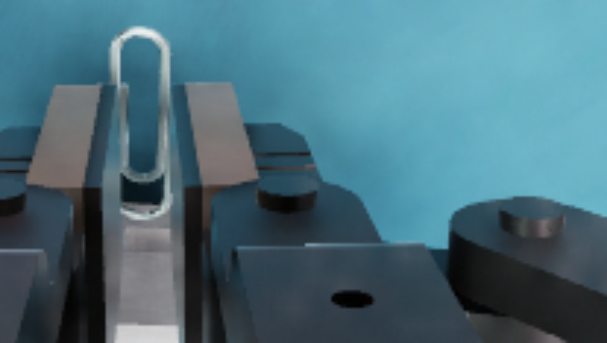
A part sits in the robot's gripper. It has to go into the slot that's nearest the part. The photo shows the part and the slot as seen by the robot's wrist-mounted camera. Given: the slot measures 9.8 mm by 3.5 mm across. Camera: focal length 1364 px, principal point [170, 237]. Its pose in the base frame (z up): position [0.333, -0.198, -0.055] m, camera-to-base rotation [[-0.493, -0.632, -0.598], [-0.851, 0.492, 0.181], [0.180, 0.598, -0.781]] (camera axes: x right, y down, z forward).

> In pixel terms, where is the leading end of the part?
[139, 218]
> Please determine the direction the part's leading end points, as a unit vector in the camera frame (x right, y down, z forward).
[-0.04, 0.71, 0.71]
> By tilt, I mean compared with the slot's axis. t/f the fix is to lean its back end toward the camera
true
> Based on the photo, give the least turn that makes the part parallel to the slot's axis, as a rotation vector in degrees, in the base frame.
[-3, -9, -10]
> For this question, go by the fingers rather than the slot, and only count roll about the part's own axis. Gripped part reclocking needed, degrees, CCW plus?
+6°
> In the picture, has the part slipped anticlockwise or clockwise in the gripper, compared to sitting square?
clockwise
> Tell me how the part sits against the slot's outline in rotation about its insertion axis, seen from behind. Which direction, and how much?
Clockwise, 14 degrees
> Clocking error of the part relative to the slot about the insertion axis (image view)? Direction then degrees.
CW 14 deg
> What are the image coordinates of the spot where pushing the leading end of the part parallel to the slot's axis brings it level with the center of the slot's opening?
[134, 233]
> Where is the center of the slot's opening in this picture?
[164, 239]
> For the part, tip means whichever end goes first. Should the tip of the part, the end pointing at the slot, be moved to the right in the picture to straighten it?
No
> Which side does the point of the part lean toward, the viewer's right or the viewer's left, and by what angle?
The viewer's right, 13°
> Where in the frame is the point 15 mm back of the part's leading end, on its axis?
[142, 122]
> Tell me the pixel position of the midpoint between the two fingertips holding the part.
[145, 191]
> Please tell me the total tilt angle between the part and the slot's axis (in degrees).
14
